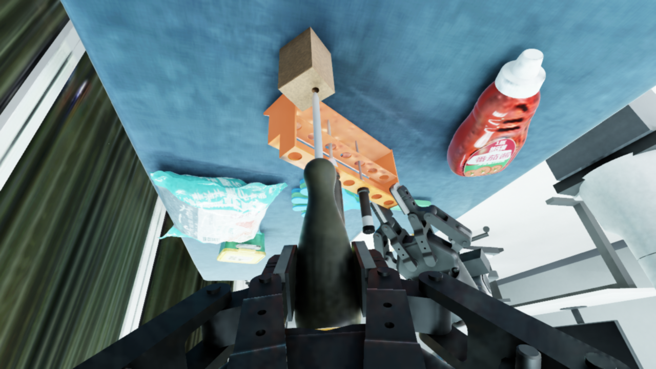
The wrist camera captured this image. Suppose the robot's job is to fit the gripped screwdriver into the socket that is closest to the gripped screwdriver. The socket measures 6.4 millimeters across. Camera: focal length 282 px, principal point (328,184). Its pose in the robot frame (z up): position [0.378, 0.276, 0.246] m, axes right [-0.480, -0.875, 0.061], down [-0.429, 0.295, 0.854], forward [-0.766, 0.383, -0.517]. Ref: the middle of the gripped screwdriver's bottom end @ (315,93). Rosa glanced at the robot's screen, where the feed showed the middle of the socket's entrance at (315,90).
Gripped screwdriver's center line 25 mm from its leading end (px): (316,112)
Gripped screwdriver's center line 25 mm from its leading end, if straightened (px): (316,115)
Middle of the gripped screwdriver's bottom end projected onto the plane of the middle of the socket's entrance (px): (314,90)
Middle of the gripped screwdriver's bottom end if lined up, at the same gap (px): (315,93)
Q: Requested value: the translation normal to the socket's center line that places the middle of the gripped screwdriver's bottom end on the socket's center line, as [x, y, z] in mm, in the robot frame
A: [-0.4, -0.2, 0.0]
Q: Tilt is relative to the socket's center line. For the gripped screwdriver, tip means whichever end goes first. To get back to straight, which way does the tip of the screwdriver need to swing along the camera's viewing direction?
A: Toward the camera
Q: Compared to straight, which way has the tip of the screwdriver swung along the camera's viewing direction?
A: Away from the camera
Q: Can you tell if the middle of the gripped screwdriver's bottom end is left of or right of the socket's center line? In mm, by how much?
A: 0 mm
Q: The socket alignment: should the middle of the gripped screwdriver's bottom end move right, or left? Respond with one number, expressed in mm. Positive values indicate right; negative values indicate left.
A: 0
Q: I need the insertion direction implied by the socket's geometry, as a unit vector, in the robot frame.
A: [0.00, 0.00, -1.00]
